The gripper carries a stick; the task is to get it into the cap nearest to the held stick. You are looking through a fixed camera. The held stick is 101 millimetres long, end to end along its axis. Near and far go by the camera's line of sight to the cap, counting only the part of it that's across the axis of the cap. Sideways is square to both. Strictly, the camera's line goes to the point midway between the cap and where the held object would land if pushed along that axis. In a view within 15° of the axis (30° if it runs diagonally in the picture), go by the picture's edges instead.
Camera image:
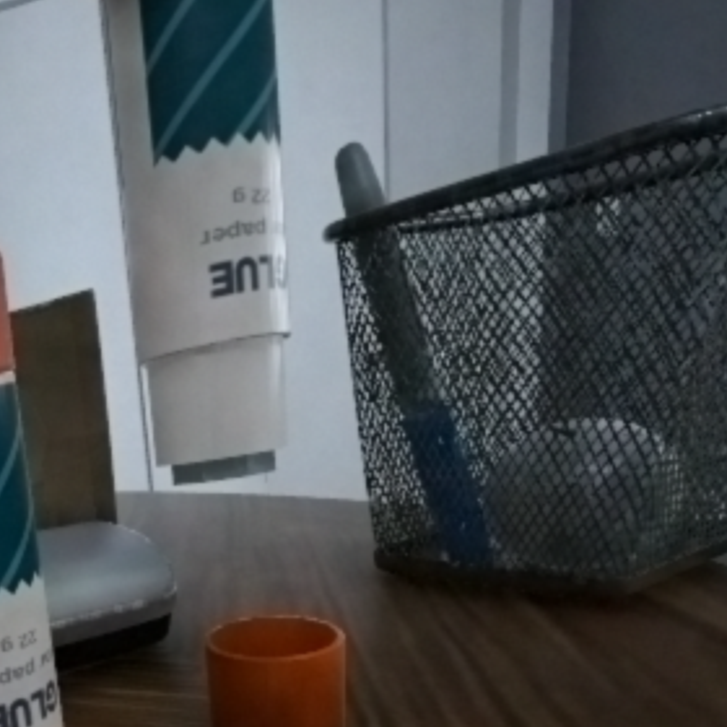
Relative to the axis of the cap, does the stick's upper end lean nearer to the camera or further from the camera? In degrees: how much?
Further, 6 degrees
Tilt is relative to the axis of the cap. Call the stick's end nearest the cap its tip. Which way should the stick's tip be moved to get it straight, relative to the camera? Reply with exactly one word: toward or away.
away
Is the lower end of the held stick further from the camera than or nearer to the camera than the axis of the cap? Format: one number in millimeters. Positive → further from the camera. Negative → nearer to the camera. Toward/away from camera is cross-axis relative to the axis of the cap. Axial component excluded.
-7.3
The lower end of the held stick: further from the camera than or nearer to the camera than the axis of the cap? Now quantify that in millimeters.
Nearer, 7.3 mm
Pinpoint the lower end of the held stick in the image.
[222, 477]
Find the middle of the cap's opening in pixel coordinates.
[271, 636]
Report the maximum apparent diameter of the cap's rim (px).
127 px
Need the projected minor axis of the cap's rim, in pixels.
40 px
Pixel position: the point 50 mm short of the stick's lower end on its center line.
[199, 194]
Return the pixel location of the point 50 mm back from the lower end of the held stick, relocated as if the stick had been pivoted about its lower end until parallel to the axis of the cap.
[204, 186]
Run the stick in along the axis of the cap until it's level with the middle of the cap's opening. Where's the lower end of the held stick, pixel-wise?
[232, 650]
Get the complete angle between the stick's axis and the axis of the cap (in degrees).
6 degrees
